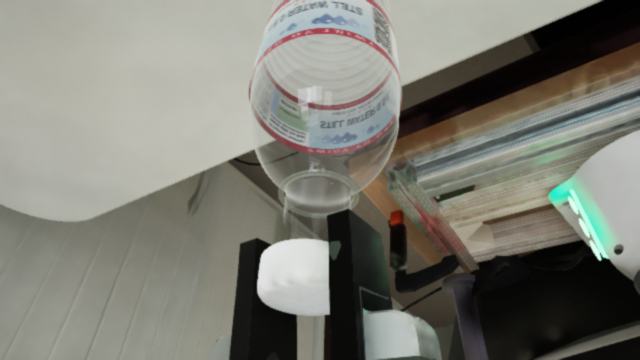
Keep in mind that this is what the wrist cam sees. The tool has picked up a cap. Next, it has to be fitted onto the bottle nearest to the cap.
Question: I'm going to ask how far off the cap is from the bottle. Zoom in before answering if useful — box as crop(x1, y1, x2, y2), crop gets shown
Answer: crop(220, 130, 400, 310)
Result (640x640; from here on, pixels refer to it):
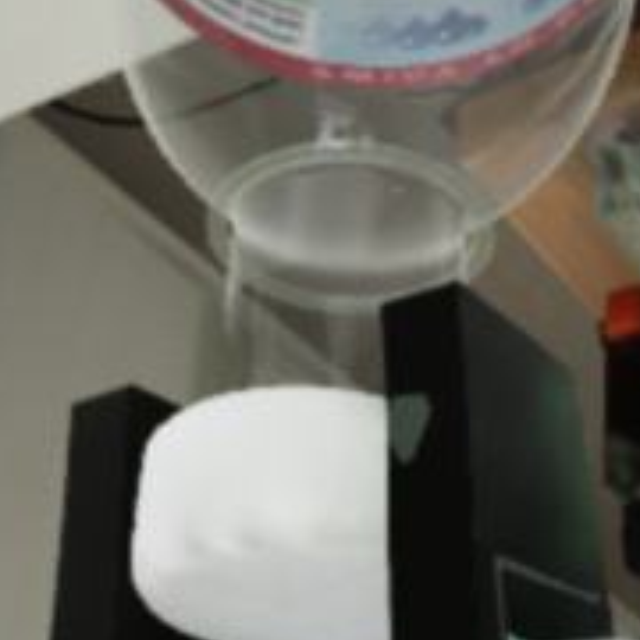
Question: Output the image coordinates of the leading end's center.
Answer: (315, 469)
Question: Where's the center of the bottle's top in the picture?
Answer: (346, 328)
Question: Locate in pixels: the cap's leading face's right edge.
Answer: (484, 480)
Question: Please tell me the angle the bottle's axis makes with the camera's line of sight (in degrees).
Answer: 59°
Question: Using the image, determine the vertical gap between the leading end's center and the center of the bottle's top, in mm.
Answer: 15 mm
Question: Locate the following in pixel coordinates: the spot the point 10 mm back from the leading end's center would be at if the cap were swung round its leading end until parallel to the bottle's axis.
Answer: (308, 586)
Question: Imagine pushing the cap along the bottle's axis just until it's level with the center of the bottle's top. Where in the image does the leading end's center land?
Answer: (324, 316)
